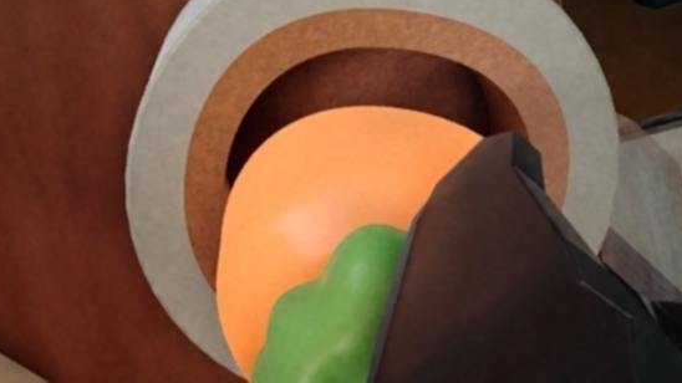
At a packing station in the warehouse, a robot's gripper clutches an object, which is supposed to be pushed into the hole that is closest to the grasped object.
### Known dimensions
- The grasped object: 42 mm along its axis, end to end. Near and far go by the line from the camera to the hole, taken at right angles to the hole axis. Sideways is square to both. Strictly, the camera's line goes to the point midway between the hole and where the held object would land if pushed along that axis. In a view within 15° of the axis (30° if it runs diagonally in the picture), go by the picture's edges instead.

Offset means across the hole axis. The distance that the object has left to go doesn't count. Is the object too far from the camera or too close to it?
Too far from the camera, by 2.5 mm.
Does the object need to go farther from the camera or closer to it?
Closer to the camera, by 2.5 mm.
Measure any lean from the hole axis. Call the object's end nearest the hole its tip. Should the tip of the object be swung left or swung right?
It should be swung left.
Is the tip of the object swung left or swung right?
It's swung right.
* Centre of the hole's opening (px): (380, 193)
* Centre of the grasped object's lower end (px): (376, 244)
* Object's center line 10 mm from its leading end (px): (382, 281)
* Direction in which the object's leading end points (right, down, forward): [-0.02, -0.32, 0.95]
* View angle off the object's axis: 25.1 deg
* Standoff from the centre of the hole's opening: 8.4 mm
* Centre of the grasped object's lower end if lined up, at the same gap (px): (392, 218)
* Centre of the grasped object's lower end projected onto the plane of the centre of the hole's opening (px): (366, 218)
